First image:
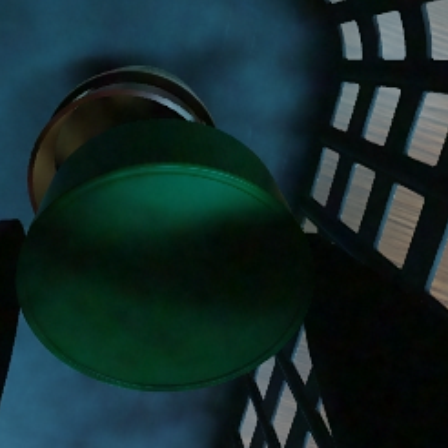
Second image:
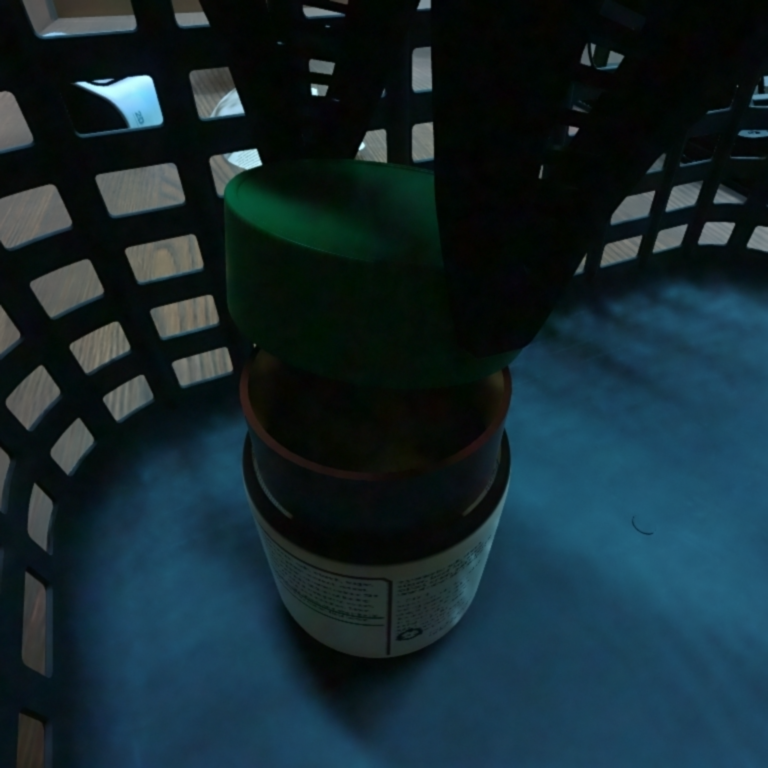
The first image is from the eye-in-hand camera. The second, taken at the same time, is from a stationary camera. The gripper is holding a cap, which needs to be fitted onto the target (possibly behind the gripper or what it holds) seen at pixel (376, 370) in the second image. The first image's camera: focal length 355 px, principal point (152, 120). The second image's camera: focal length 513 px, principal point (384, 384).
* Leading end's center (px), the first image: (162, 229)
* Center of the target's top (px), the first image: (124, 186)
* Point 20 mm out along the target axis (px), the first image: (115, 216)
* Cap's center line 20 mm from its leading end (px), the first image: (164, 285)
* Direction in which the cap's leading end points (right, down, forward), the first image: [0.00, -0.36, 0.93]
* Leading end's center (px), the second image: (380, 301)
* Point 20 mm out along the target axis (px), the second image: (375, 293)
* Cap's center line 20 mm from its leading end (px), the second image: (391, 215)
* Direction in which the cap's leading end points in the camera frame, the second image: [-0.13, 0.80, 0.58]
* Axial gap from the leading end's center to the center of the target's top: 8.0 mm
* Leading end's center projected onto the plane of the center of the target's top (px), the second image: (380, 329)
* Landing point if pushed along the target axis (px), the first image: (162, 216)
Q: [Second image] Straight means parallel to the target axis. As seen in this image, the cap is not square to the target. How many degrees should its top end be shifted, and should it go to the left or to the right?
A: 7.3 degrees, to the left
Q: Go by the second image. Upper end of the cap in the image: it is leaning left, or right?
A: right
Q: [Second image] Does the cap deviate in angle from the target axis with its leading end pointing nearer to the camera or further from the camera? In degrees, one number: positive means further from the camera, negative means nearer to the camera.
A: -7.4
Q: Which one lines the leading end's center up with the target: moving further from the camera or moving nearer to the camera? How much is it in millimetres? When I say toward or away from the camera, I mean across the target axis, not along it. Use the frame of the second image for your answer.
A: Nearer, 15.1 mm
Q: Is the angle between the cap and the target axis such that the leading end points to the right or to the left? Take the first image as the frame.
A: Left
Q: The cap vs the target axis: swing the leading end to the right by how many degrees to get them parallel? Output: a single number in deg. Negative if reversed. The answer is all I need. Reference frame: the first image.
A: 3.0
